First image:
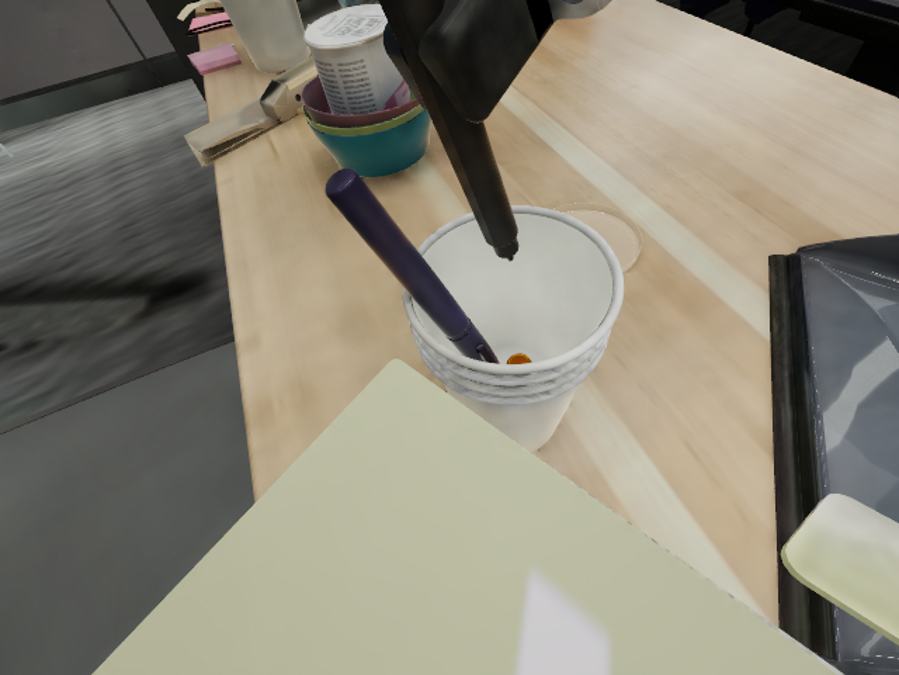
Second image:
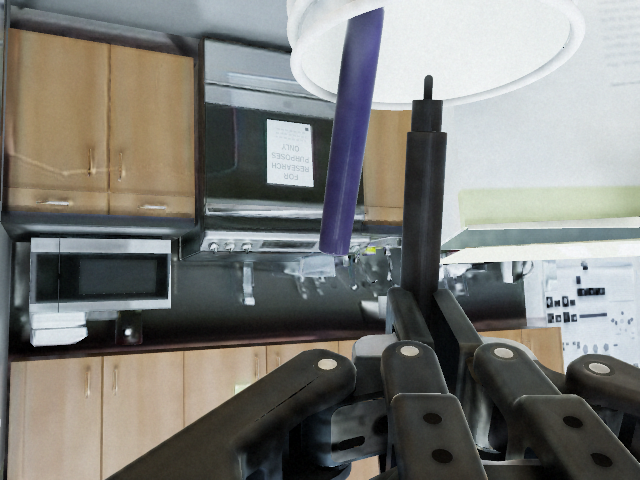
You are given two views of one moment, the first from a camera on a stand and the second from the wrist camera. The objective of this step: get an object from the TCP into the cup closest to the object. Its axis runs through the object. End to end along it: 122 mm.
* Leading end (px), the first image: (511, 259)
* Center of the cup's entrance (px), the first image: (509, 276)
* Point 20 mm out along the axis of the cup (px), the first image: (508, 233)
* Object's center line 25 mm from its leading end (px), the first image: (493, 213)
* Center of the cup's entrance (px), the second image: (431, 63)
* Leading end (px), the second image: (428, 74)
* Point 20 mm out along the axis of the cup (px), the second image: (436, 132)
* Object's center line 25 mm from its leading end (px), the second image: (424, 166)
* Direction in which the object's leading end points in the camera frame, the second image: [0.02, -0.99, -0.17]
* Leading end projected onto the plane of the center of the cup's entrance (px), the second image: (427, 58)
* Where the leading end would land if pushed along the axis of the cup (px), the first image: (511, 268)
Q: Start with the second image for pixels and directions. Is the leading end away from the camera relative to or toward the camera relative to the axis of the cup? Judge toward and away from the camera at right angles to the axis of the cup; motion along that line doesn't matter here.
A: Toward
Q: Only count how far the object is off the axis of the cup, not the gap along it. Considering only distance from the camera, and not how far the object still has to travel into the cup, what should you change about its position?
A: Move it farther from the camera
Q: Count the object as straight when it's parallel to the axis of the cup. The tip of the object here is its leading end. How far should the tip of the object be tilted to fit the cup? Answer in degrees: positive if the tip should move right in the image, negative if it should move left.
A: -7°
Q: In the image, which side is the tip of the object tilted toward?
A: Right
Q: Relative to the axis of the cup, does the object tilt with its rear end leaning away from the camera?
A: Yes
